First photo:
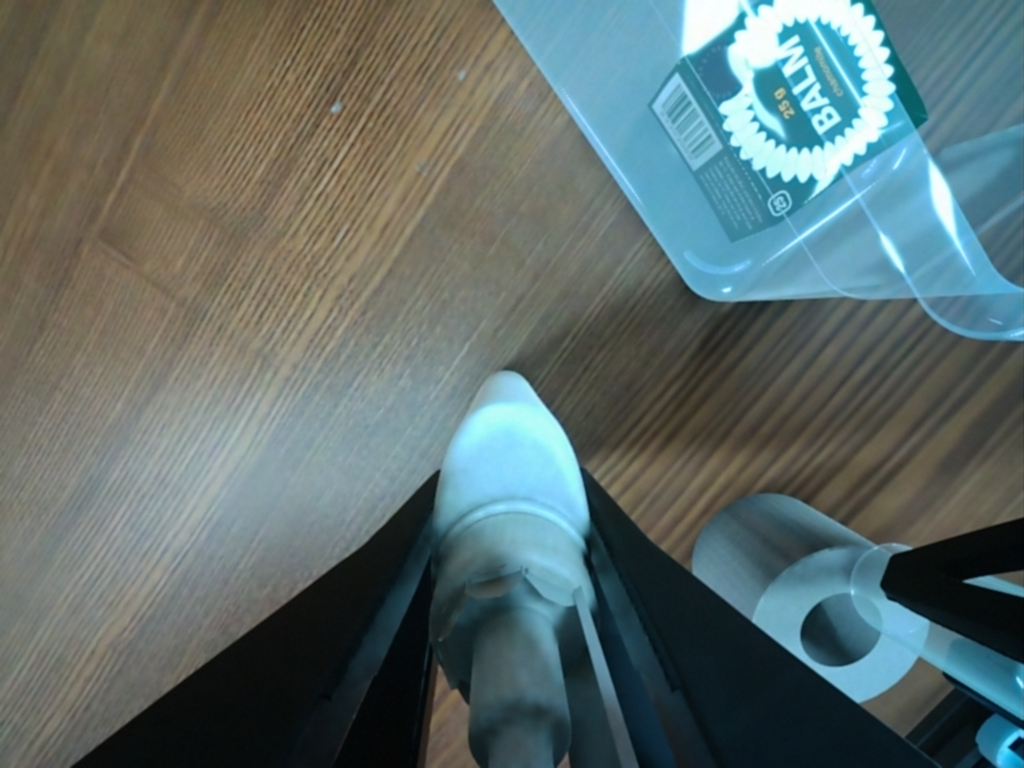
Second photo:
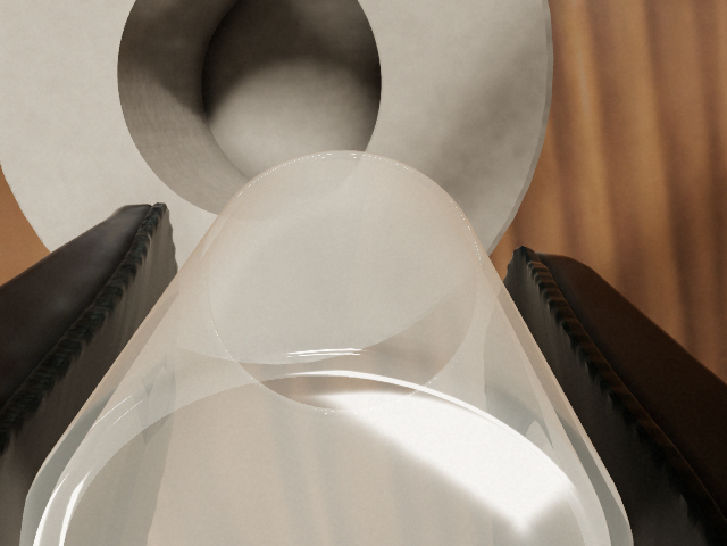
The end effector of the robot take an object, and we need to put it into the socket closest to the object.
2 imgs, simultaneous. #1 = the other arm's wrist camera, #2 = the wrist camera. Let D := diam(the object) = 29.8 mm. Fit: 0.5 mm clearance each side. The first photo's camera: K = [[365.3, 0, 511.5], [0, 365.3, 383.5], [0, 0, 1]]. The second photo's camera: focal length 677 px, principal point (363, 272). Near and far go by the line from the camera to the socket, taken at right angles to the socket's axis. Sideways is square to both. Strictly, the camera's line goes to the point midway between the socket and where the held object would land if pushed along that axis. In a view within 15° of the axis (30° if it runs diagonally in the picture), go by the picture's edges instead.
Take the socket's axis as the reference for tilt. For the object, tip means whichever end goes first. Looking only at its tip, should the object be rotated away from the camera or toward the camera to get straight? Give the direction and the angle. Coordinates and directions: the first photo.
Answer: Toward the camera, 8°
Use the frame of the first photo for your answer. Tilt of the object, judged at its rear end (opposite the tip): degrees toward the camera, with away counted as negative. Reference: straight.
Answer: 8°
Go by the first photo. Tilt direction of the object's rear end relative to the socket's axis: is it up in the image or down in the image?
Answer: up
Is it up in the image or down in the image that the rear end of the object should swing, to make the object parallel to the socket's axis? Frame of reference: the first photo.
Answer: down
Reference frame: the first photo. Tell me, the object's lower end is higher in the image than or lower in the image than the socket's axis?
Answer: higher
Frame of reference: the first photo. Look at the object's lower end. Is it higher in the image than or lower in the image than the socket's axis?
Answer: higher
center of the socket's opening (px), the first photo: (841, 630)
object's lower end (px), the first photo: (894, 588)
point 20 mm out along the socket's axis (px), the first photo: (899, 682)
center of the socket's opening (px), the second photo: (245, 84)
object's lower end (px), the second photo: (342, 292)
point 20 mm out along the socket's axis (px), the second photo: (167, 76)
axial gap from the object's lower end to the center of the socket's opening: 8.6 mm
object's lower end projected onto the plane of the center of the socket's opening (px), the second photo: (356, 272)
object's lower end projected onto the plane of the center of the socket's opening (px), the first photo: (869, 571)
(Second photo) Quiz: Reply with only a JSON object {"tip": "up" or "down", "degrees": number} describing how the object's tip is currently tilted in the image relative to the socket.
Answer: {"tip": "up", "degrees": 10}
